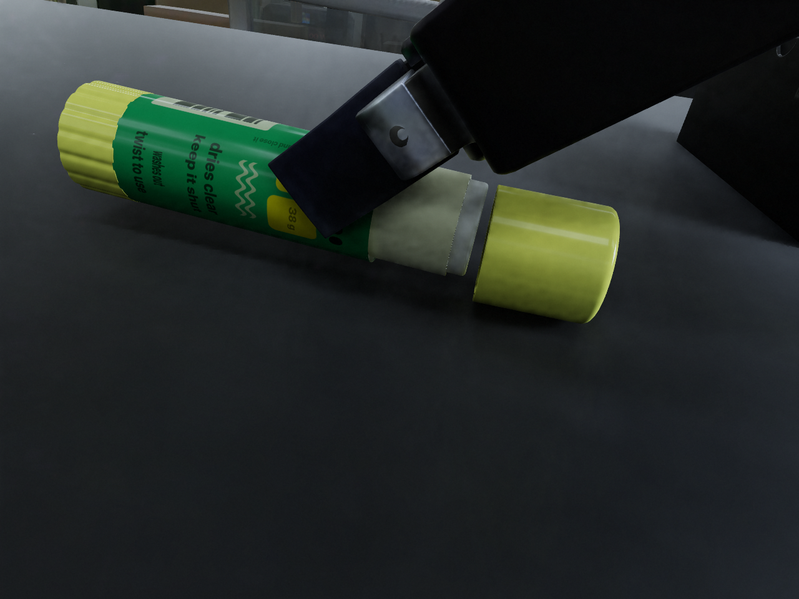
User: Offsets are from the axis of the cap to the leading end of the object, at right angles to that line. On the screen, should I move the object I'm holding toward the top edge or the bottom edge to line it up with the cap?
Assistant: bottom
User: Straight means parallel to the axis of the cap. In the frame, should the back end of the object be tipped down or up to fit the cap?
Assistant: down
